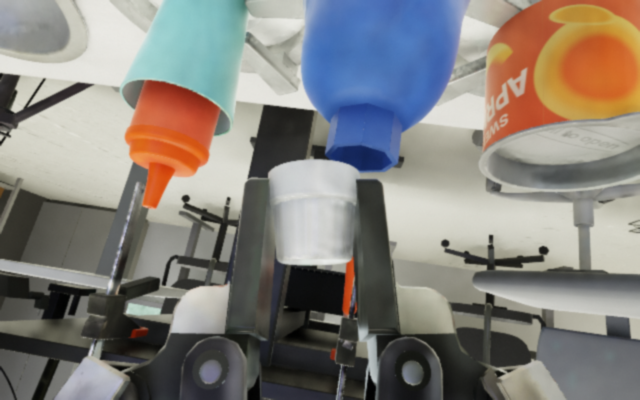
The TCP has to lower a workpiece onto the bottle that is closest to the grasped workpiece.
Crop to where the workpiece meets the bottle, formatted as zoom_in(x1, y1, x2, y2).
zoom_in(220, 70, 470, 320)
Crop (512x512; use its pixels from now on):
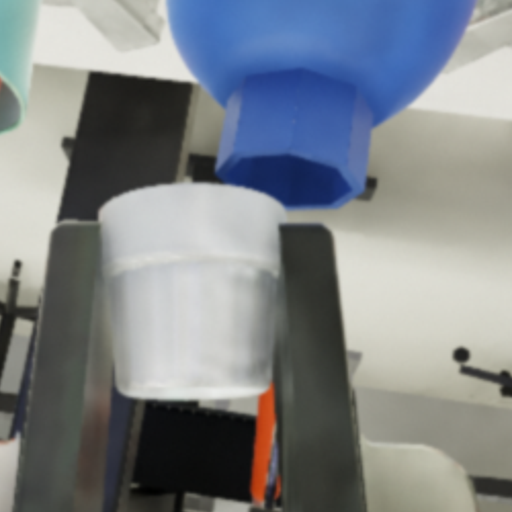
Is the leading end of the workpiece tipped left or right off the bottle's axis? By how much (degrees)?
10° left
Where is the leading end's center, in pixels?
(192, 214)
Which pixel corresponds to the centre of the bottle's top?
(288, 183)
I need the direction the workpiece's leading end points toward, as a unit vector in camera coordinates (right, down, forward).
[-0.01, -0.96, 0.26]
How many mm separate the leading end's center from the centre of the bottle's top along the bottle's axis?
5.8 mm
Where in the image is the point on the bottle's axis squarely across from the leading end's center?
(283, 223)
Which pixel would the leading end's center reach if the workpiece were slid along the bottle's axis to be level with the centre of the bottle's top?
(199, 175)
